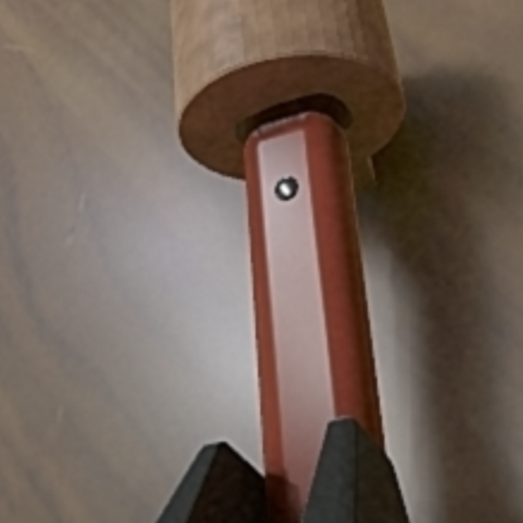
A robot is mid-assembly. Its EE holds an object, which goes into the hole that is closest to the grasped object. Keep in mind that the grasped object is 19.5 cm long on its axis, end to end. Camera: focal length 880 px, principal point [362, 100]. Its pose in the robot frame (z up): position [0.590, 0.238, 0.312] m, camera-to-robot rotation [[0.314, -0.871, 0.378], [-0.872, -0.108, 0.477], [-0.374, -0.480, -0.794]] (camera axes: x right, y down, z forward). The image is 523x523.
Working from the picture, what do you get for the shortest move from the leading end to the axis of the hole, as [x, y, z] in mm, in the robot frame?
[-0.5, 0.9, -2.1]
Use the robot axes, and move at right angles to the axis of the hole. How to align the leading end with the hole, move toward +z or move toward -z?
-z
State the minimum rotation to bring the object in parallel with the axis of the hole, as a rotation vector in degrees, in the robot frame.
[-3, 5, 5]
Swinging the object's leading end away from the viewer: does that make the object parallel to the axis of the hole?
Yes
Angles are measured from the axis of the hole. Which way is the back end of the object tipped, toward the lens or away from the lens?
Away from the lens
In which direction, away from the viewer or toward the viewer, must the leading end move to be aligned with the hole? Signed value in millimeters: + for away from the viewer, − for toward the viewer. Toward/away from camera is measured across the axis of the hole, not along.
2.3
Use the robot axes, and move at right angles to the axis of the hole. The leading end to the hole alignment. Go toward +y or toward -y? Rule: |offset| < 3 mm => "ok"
ok
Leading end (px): [293, 123]
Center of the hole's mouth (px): [293, 125]
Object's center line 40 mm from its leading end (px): [316, 360]
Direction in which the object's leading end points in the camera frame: [-0.12, -0.88, 0.46]
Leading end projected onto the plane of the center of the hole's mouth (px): [293, 117]
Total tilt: 7°
